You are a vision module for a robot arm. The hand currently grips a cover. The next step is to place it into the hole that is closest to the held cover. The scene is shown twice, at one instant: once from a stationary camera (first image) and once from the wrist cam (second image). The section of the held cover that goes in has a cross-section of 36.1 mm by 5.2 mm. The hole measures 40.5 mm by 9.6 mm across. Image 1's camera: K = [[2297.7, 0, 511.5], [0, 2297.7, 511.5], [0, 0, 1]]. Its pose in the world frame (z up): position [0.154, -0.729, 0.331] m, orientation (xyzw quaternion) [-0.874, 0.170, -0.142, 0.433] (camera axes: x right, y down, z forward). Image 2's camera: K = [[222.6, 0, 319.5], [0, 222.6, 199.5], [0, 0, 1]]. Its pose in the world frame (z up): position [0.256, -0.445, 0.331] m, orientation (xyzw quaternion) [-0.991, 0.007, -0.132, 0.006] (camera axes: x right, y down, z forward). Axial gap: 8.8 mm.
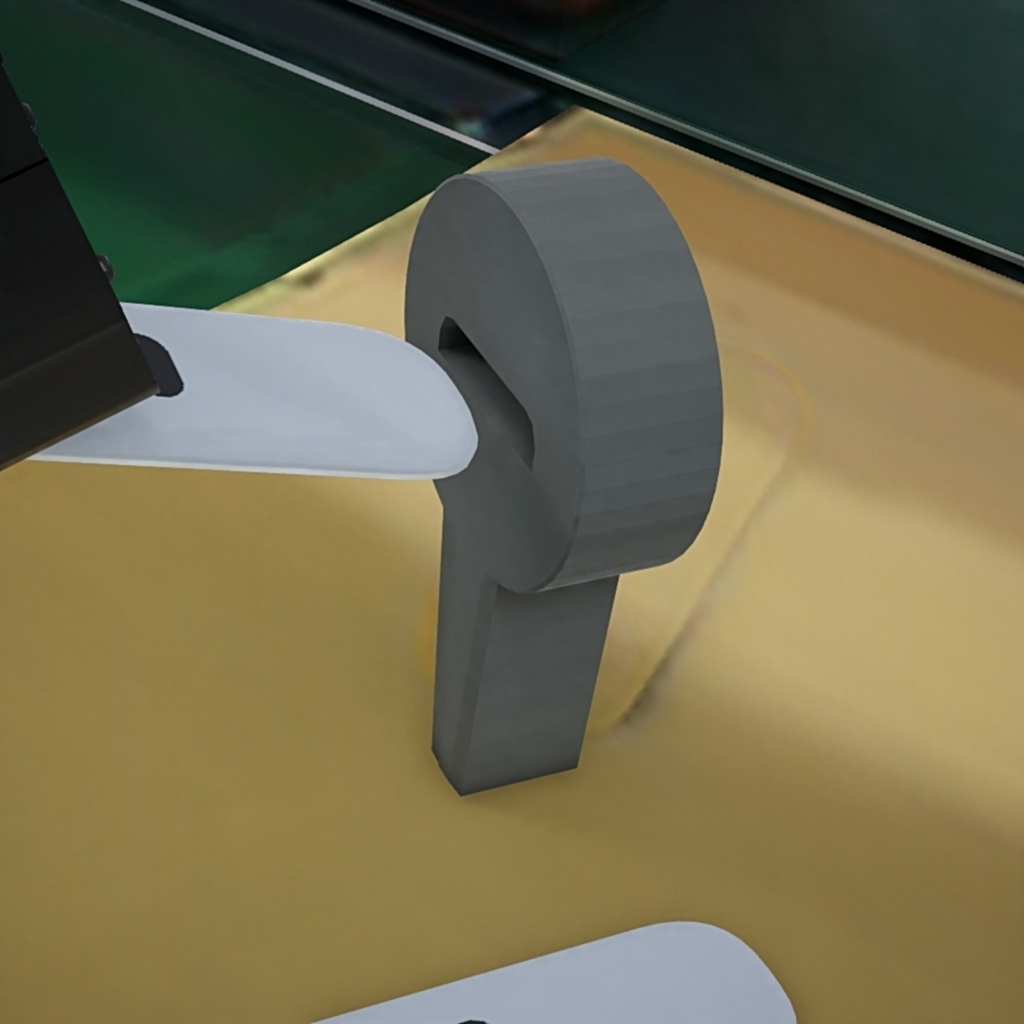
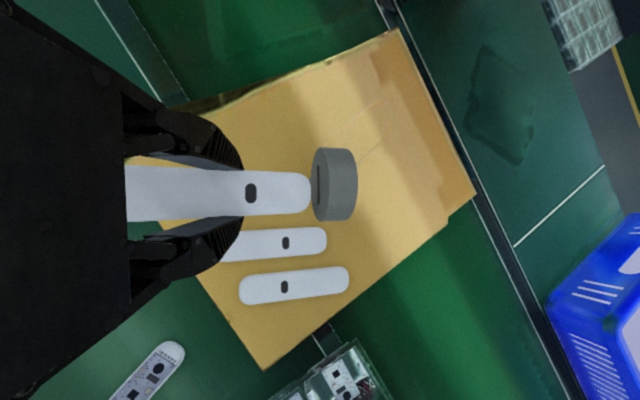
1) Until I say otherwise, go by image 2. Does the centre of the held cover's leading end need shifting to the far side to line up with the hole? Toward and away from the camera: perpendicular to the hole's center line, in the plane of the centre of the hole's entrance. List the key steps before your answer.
Image 2: leading end at [310, 192], hole at [318, 184]
Image 1: leading end at [461, 403], hole at [485, 386]
Let g be the gap along the axis, d the offset away from image 2's camera, and s the offset downward in image 2
s ≈ 8.2 mm
In image 2 it looks 7.4 mm out along the axis: 0.97 g + 0.25 d = 7.4
In image 1 it looks 2.2 mm across the axis (down is positive): 0.77 d + 0.64 s = 2.2
Solving: g = 8.6 mm, d = -4.0 mm
Final answer: Yes

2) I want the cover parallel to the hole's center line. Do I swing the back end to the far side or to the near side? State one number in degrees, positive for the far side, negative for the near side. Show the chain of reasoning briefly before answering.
If it were straight, the cover would be seen about 77° from end-on
It's seen about 62° from end-on
Its back end leans 77 - 62 = 15° to the near side, so its leading end points to the far side
Final answer: 15

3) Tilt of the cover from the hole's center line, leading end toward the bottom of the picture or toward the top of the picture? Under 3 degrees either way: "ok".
ok

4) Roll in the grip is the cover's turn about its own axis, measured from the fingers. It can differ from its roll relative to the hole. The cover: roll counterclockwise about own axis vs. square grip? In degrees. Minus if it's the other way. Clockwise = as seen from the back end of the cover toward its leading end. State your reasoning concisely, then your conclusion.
Across its leading end, its midline runs from [310, 203] to [311, 182]
Square in the fingers, that would run from [310, 203] to [310, 182]
So it's rolled about 1° clockwise
Final answer: -1

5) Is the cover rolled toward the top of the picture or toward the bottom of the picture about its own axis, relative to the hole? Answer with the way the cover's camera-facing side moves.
Down

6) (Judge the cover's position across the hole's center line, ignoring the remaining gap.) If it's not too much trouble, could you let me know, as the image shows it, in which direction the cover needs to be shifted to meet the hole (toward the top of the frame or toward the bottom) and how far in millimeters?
Toward the top of the frame, 8.2 mm

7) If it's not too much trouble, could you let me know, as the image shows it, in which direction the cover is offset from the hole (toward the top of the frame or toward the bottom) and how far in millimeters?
Toward the bottom of the frame, 8.2 mm
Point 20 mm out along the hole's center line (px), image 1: [381, 403]
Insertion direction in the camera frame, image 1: [0.90, -0.17, 0.40]
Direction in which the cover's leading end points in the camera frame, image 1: [0.84, 0.04, 0.54]
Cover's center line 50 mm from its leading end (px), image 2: [260, 193]
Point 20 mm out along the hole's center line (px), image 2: [298, 184]
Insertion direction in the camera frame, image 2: [0.97, -0.01, 0.26]
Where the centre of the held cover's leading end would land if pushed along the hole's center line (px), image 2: [319, 192]
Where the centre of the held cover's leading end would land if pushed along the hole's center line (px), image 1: [507, 395]
